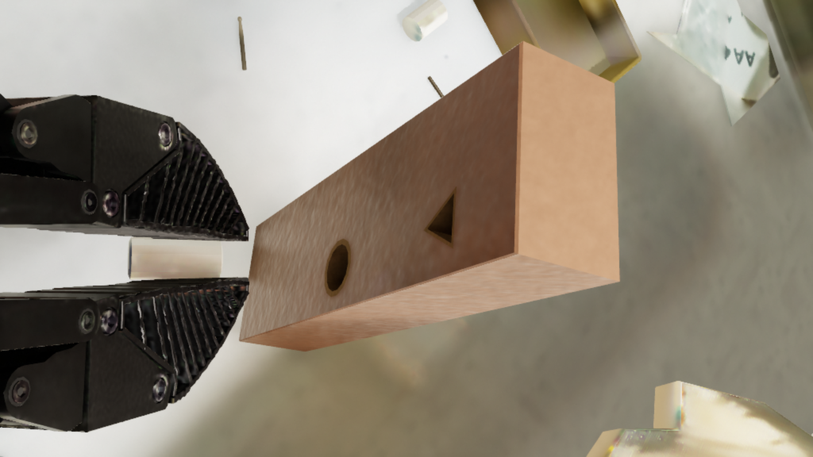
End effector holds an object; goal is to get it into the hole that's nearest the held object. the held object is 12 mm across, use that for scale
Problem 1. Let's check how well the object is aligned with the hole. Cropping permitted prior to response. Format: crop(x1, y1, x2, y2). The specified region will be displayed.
crop(70, 100, 380, 410)
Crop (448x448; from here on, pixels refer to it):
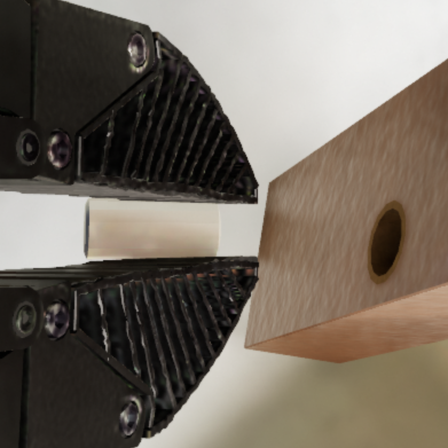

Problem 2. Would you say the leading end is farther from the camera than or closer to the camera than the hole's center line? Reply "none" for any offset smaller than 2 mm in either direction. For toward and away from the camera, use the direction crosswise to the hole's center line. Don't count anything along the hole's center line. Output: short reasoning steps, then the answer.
Leading end at [216, 229], hole at [385, 242]
Gap along the axis ≈ 32.3 mm
Pushed straight in, it lands at [359, 259]
Its miss has a component of 21.5 px farther from the camera
Scale that way ≈ 1.82 px/mm
Offset = 21.5 / 1.82 = 11.8 mm
So: farther

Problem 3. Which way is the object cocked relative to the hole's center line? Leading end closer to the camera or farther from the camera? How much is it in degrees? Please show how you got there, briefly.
If it were straight, the object would be seen about 76° from end-on
It's seen about 80° from end-on
Its back end leans 80 - 76 = 4° farther from the camera, so its leading end points closer to the camera
So: 4 degrees closer

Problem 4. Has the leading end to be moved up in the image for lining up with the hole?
yes

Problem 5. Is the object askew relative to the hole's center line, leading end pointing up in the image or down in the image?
up
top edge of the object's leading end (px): [217, 200]
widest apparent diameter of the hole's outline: 69 px
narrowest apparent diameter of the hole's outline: 27 px
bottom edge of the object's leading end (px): [216, 258]
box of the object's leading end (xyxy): [212, 200, 221, 258]
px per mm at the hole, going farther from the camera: 1.9
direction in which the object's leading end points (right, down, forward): [0.91, 0.03, 0.42]
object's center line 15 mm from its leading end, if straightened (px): [142, 213]
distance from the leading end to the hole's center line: 12.8 mm
